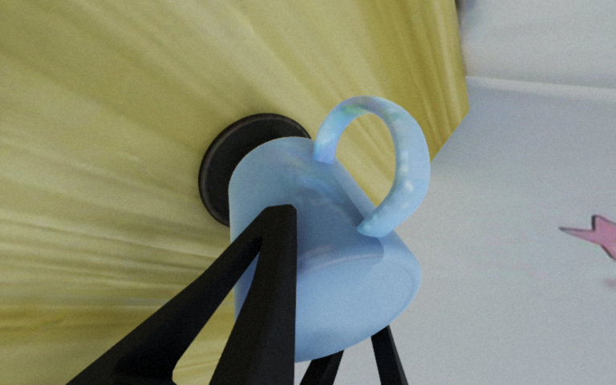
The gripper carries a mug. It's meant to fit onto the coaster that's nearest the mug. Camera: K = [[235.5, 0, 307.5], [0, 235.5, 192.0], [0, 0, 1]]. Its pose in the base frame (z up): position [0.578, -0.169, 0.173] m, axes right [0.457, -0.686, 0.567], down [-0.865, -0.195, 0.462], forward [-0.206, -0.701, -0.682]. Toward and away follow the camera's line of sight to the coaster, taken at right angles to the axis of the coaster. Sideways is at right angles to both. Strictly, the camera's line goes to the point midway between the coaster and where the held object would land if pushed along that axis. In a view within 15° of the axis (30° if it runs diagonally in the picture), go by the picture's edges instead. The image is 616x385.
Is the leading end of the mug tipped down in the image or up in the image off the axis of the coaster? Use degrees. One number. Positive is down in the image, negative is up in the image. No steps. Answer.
-17

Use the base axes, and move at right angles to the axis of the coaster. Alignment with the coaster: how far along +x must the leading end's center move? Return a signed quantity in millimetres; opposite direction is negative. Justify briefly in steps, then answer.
Move down in the image ≈ 5.0 mm, along [-0.93, 0.36, 0.00]
Move farther from the camera ≈ 13.7 mm, along [-0.36, -0.93, 0.00]
x: 5.0 × -0.93 + 13.7 × -0.36 = -9.6 mm
=> -9.6

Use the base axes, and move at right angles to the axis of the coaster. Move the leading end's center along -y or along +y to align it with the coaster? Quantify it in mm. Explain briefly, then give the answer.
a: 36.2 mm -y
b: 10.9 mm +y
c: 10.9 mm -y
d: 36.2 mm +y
Move down in the image ≈ 5.0 mm, along [-0.93, 0.36, 0.00]
Move farther from the camera ≈ 13.7 mm, along [-0.36, -0.93, 0.00]
y: 5.0 × 0.36 + 13.7 × -0.93 = -10.9 mm
=> c

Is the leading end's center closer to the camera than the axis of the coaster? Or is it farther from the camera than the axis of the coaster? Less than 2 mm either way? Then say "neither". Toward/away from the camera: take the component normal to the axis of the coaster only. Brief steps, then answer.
Leading end at (288, 190), coaster at (266, 178)
Gap along the axis ≈ 45.7 mm
Pushed straight on, it lands at (260, 165)
Its miss has a component of 13.2 px closer to the camera
Scale that way ≈ 0.96 px/mm
Offset = 13.2 / 0.96 = 13.8 mm
=> closer

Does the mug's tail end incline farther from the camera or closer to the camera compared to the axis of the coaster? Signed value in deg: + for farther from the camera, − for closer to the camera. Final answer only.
-8

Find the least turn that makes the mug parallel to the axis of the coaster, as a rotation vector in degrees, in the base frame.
[14, 12, 0]

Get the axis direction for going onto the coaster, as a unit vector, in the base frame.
[0.00, 0.00, -1.00]

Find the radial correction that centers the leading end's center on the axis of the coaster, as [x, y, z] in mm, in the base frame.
[-9.6, -11.0, 0.0]
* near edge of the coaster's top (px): (219, 136)
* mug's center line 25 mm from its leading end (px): (297, 213)
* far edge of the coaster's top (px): (298, 207)
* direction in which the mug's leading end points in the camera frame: [-0.28, -0.58, 0.77]
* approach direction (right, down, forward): [-0.57, -0.46, 0.68]
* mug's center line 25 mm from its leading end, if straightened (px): (308, 208)
